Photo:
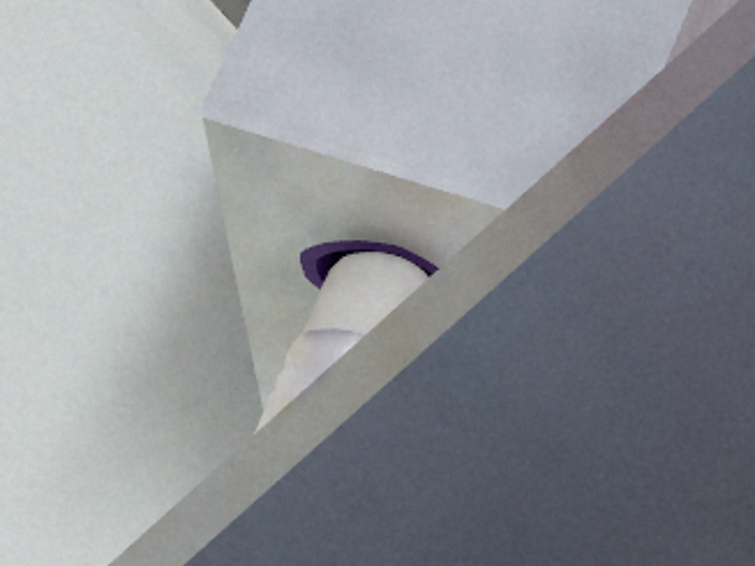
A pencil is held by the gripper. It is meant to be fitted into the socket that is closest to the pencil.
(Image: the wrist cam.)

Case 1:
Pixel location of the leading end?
(391, 278)

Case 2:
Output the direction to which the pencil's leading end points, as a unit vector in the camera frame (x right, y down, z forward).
[0.37, -0.88, 0.29]

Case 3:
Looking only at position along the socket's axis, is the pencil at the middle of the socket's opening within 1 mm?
yes

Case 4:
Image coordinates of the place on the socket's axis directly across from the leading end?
(383, 297)

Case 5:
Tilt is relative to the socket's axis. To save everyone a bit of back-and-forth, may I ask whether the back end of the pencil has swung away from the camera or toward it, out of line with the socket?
Toward

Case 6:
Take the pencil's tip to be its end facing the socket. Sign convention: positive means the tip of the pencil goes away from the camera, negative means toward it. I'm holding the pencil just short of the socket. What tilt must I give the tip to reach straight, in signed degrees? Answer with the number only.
-2

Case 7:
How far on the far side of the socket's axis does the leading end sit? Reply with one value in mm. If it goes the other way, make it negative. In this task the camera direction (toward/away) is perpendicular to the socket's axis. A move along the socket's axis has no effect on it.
-2.6

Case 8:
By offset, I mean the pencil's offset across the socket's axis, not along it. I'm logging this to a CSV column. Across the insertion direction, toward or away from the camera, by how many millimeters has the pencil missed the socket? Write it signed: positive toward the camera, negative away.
2.6

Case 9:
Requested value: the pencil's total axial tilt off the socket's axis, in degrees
2°
